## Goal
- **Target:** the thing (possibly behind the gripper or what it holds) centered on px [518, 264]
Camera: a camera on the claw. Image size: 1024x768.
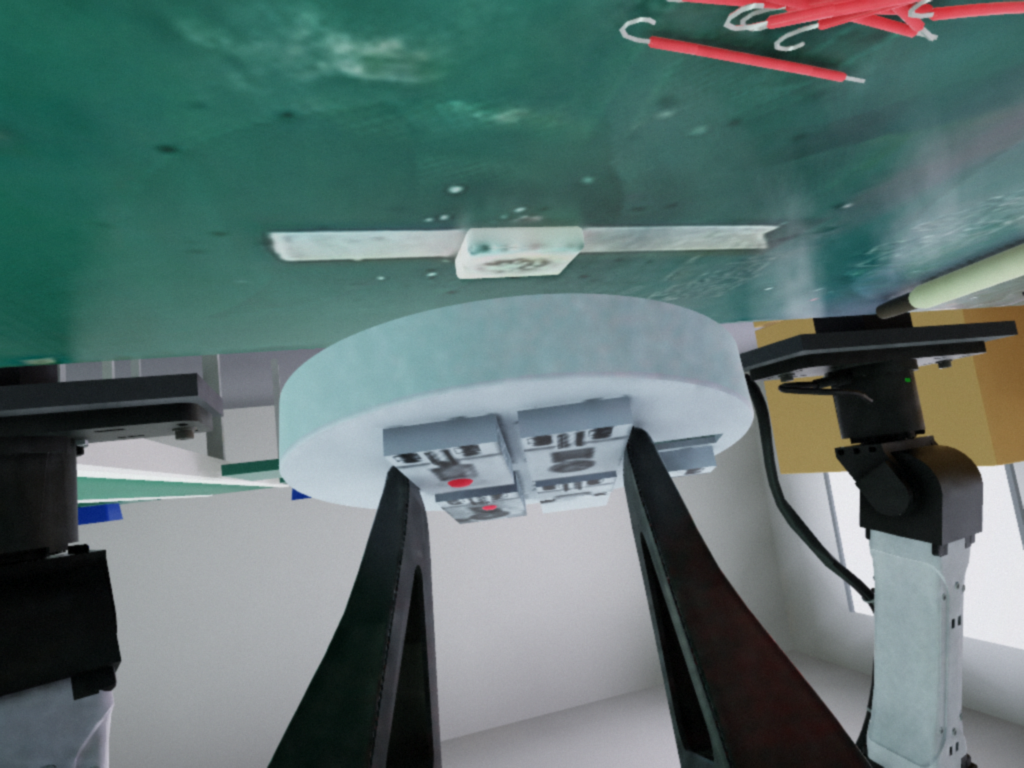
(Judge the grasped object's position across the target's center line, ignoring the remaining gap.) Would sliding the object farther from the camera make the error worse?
No

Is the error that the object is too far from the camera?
No

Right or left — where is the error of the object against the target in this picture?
Left

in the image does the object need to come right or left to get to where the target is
right

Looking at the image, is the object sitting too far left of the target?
Yes

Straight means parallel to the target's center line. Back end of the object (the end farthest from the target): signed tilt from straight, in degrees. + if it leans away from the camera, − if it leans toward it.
-14°

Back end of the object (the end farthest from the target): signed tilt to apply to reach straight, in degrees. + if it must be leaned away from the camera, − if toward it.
14°

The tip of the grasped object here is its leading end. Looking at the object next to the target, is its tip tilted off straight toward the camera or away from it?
Its tip is tilted off away from the camera.
